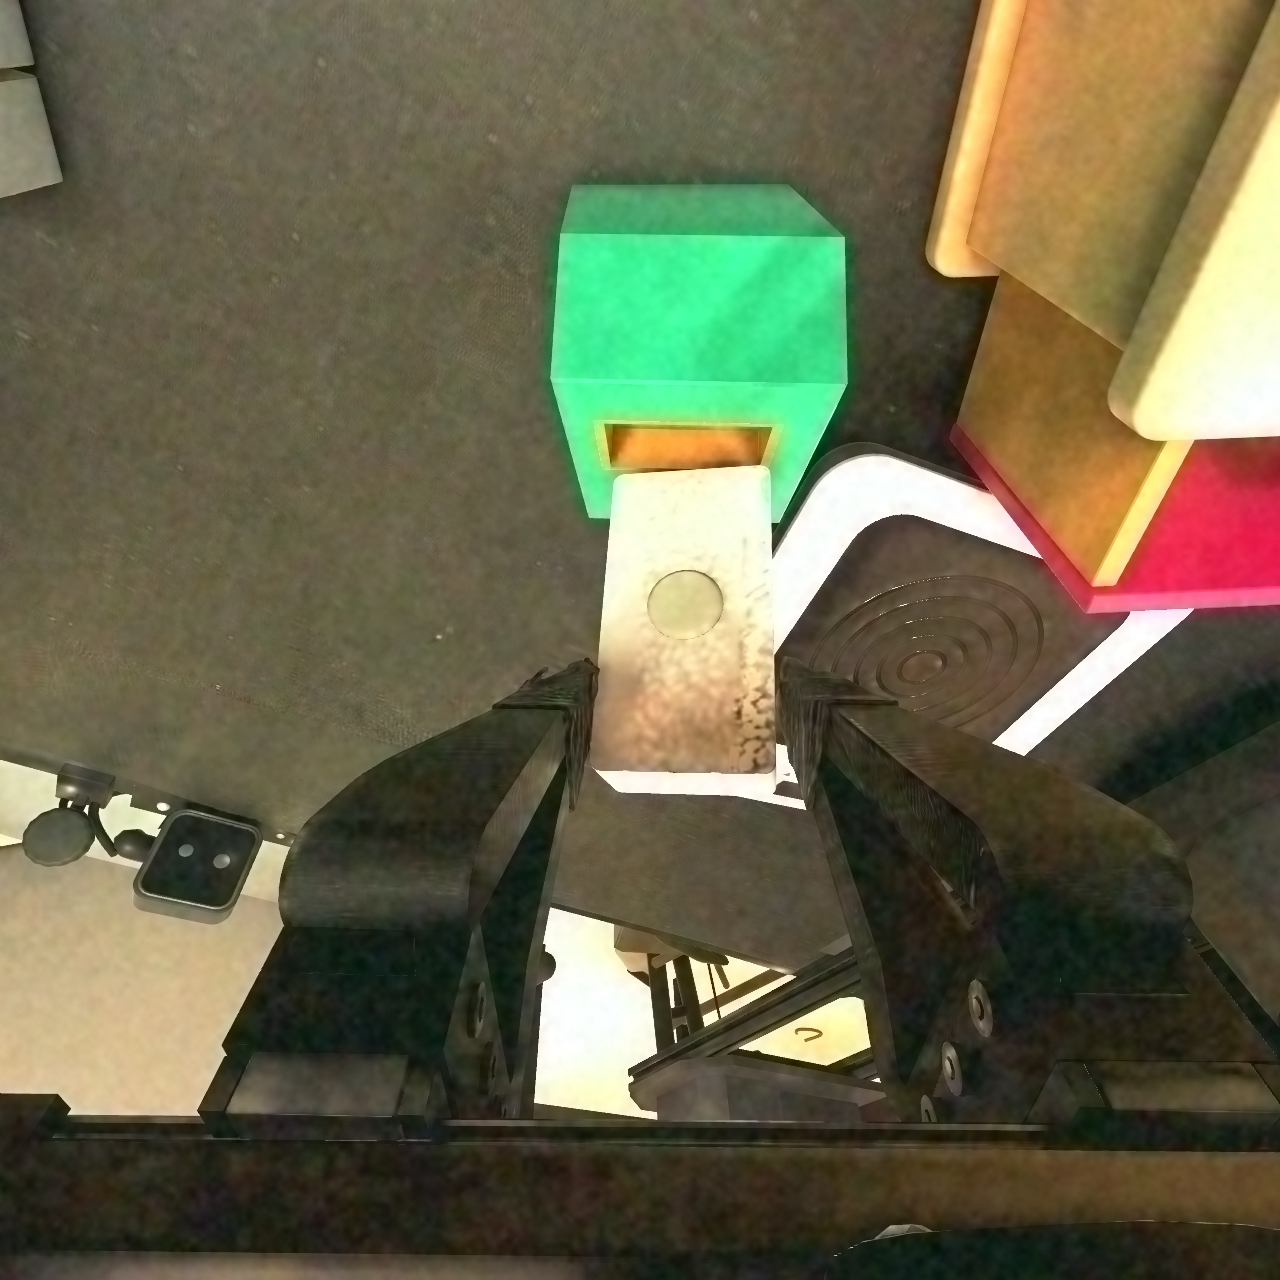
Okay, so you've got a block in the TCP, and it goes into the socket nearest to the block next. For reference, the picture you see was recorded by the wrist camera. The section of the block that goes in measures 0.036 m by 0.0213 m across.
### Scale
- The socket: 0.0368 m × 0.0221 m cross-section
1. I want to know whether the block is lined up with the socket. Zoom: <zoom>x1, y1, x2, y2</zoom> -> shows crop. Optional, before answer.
<zoom>330, 340, 940, 950</zoom>
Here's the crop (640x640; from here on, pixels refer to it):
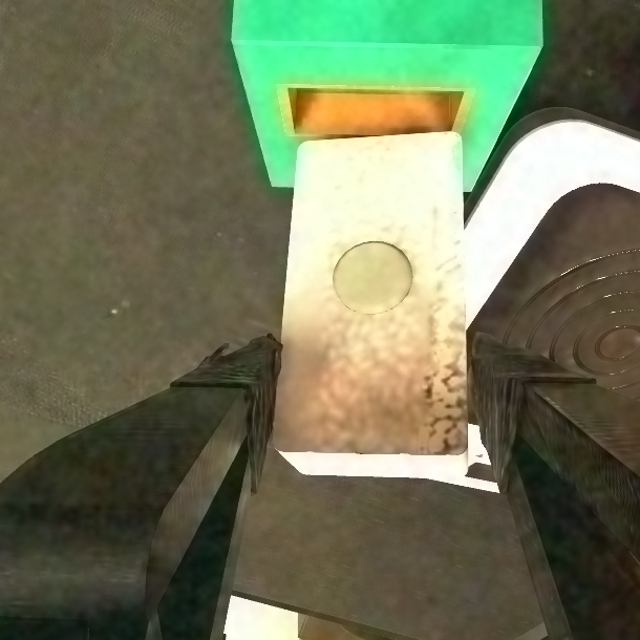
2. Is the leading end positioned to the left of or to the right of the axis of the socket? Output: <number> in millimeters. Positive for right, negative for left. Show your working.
Leading end at [383, 163], socket at [373, 113]
Gap along the axis ≈ 8.1 mm
Pushed straight in, it lands at [384, 131]
Its miss has a component of 11.2 px right
Scale that way ≈ 4.38 px/mm
Offset = 11.2 / 4.38 = 2.6 mm
Final answer: 2.6
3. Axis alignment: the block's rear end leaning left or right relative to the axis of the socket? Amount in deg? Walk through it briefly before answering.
Leading end at [383, 163]
50 mm back along its center line: [376, 367]
If it were straight, that would be at [378, 378]
The difference has a component of 2.9 px left
At about 4.71 px/mm, that's 2.9 / 4.71 = 0.6 mm
Its rear end leans asin(0.6 / 50) = 1° that way, so its leading end points right
Final answer: Left, 1°
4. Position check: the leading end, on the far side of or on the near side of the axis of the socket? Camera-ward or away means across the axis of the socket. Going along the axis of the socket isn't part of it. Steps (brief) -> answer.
Leading end at [383, 163], socket at [373, 113]
Gap along the axis ≈ 8.1 mm
Pushed straight in, it lands at [384, 131]
Its miss has a component of 17.1 px to the far side
Scale that way ≈ 1.96 px/mm
Offset = 17.1 / 1.96 = 8.7 mm
Final answer: Far side
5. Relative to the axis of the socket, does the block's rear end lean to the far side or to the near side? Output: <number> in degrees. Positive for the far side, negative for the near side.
-12
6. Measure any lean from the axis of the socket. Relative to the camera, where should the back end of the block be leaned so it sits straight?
Away from the camera
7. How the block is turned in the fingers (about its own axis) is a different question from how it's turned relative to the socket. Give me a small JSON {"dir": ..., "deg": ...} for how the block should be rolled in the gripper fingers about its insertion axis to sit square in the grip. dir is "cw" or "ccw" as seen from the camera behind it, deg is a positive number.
{"dir": "cw", "deg": 10}
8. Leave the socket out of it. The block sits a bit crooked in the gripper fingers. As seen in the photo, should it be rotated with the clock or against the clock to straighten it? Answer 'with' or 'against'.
with
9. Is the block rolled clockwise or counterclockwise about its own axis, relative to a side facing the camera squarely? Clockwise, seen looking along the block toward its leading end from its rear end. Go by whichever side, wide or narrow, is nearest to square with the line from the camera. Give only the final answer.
Counterclockwise
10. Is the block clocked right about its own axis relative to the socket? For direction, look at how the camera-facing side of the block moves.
No
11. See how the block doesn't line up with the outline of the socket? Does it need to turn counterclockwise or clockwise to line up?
clockwise
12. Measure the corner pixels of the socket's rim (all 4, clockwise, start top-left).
[287, 87], [464, 91], [449, 137], [294, 133]
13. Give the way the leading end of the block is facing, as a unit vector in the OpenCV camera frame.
[0.06, -0.92, 0.39]
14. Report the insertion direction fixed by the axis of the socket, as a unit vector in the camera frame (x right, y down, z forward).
[0.04, -0.98, 0.18]
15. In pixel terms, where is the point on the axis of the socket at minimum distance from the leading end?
[372, 148]
